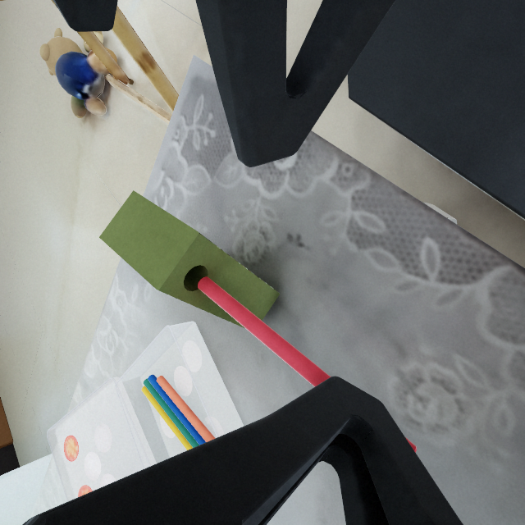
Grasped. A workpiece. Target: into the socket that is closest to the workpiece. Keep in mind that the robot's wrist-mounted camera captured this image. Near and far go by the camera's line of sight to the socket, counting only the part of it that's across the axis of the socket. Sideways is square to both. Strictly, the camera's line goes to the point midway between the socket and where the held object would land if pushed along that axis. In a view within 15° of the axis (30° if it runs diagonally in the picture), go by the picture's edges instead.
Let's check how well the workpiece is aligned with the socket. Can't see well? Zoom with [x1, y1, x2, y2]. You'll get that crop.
[170, 240, 270, 340]
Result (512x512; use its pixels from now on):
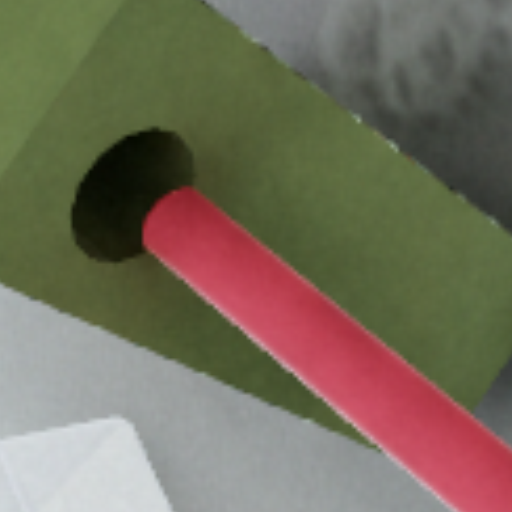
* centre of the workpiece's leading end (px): (166, 215)
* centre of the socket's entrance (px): (134, 196)
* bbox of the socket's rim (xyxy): [71, 128, 194, 261]
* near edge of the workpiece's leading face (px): (150, 203)
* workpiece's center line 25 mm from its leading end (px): (448, 451)
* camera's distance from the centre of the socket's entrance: 11.2 cm
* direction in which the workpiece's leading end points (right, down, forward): [-0.74, -0.52, 0.43]
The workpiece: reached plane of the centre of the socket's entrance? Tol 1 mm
yes
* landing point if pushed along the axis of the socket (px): (161, 210)
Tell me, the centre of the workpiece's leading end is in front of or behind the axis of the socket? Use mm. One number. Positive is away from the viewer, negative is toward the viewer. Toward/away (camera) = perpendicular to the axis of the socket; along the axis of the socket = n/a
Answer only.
+3
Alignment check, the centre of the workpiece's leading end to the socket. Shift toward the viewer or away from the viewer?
toward
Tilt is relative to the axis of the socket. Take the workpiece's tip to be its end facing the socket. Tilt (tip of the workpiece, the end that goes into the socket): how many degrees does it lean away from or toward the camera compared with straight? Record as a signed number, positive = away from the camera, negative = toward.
-9°
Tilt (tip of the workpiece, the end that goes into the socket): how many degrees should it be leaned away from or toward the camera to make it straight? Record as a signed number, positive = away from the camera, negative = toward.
9°
